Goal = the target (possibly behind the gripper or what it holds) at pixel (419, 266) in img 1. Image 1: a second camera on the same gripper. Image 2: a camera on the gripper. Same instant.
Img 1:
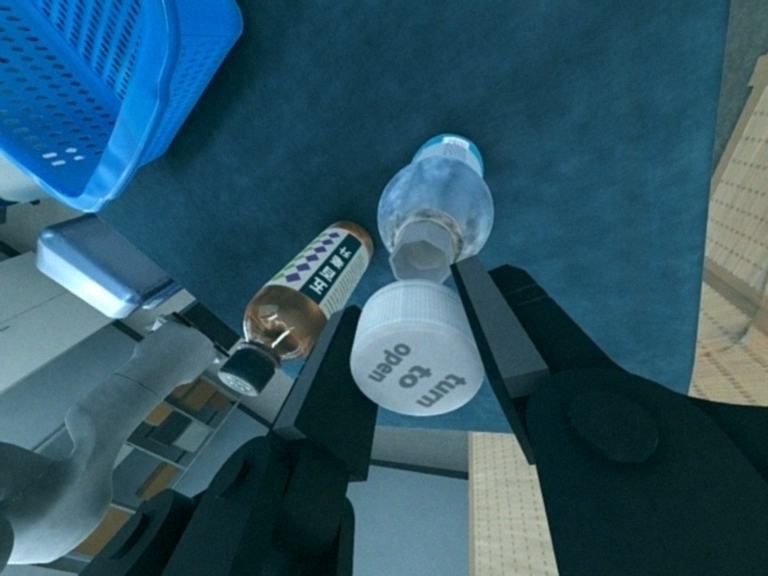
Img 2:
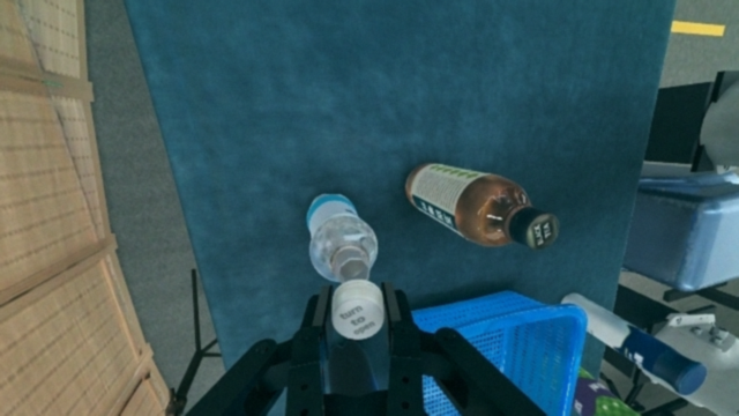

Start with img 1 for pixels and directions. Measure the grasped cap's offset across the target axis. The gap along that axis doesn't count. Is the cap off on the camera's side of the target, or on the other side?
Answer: the camera's side
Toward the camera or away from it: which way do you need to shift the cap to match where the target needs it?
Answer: Away
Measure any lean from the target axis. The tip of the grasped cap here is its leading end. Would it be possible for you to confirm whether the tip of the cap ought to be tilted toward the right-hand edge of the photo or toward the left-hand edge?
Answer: It ought to be tilted toward the right-hand edge.
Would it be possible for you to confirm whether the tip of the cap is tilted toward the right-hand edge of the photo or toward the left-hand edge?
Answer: It is tilted toward the left-hand edge.
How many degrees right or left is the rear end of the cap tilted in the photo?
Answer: 6.6° right.
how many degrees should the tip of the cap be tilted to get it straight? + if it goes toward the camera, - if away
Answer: +11.3°
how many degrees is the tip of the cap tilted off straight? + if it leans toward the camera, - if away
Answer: -11.3°
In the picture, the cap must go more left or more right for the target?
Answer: More left
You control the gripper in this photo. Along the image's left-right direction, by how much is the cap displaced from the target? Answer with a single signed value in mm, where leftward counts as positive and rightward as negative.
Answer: -3.6 mm
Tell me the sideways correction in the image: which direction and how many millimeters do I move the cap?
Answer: Left, 3.6 mm
